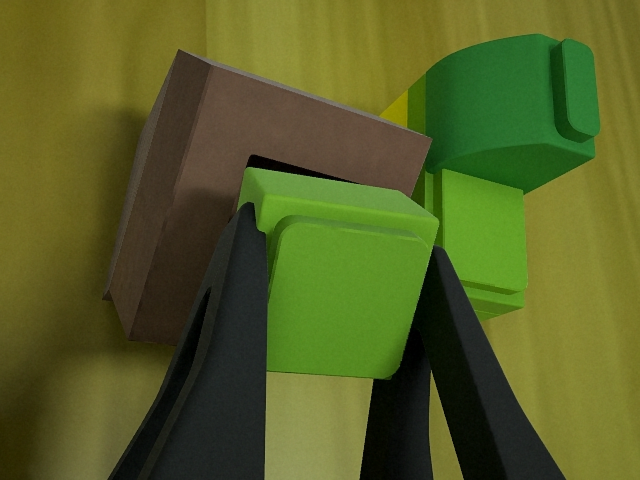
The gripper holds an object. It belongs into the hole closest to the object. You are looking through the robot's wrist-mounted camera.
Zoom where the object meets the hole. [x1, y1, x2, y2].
[80, 40, 450, 410]
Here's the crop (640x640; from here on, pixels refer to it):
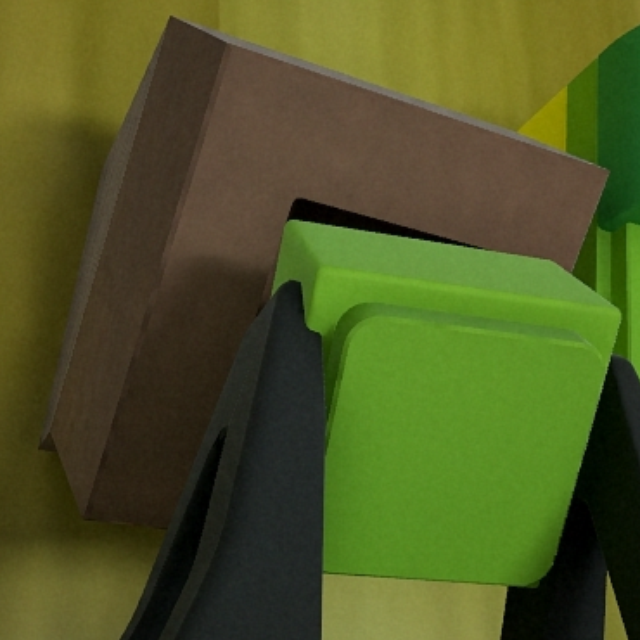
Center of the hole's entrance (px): (367, 341)
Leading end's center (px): (396, 374)
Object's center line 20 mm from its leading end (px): (445, 444)
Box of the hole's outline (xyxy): [218, 196, 508, 467]
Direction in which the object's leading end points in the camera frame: [-0.26, -0.33, 0.91]
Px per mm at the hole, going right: 7.1
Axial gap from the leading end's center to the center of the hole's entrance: 23.1 mm
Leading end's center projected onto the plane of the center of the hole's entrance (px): (326, 309)
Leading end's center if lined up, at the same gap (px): (440, 408)
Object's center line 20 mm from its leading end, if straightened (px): (474, 447)

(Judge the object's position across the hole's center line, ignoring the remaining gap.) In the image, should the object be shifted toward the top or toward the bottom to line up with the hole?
Toward the bottom

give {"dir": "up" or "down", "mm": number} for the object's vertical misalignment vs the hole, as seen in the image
{"dir": "up", "mm": 5.4}

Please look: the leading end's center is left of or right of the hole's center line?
Left

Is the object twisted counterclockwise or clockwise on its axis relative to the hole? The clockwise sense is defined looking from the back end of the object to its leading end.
Counterclockwise

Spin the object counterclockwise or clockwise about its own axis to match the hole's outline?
Clockwise

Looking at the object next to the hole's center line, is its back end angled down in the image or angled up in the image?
Up

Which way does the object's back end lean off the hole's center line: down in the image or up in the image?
Up

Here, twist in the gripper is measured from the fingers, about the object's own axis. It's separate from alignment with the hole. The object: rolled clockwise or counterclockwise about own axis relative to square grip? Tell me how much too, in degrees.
Counterclockwise, 6 degrees

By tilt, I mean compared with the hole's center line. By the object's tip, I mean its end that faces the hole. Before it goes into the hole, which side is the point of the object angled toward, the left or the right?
It's angled toward the right.

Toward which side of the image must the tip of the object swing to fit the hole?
Left
